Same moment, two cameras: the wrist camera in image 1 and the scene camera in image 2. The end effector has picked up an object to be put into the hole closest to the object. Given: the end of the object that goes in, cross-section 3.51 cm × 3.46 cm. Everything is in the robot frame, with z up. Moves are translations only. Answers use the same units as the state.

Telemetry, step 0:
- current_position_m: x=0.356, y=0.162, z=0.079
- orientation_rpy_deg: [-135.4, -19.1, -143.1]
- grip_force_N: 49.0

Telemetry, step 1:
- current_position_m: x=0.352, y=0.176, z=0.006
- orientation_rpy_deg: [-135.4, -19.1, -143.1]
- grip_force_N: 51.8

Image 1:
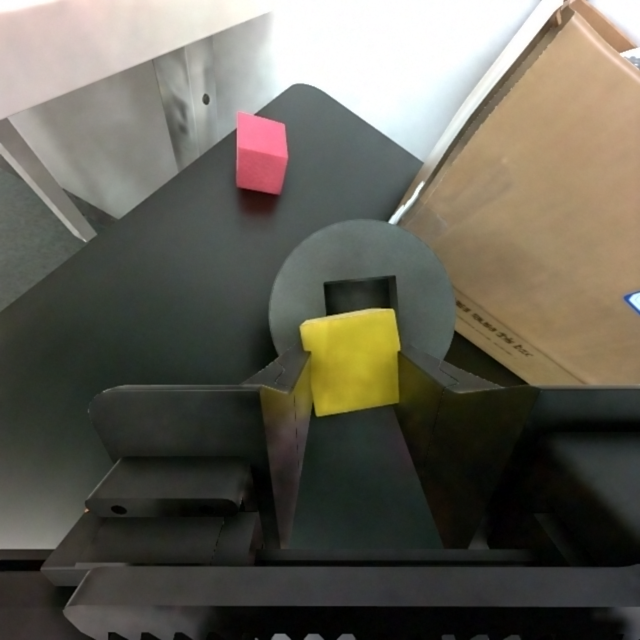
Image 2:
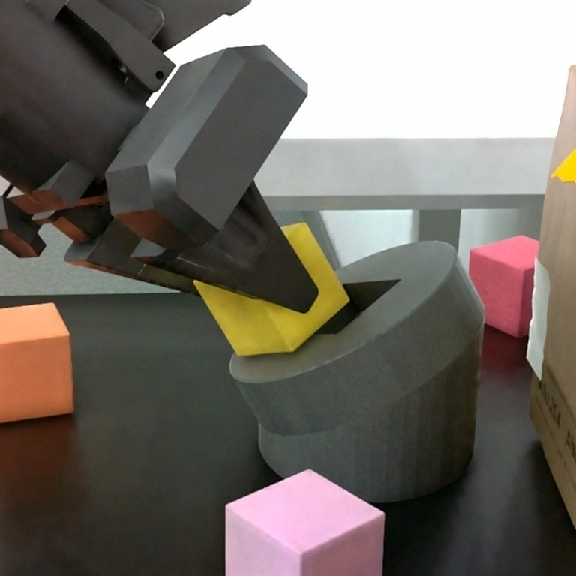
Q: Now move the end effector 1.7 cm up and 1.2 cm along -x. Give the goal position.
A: x=0.340, y=0.176, z=0.023
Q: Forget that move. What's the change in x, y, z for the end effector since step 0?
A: x=-0.004, y=0.014, z=-0.073
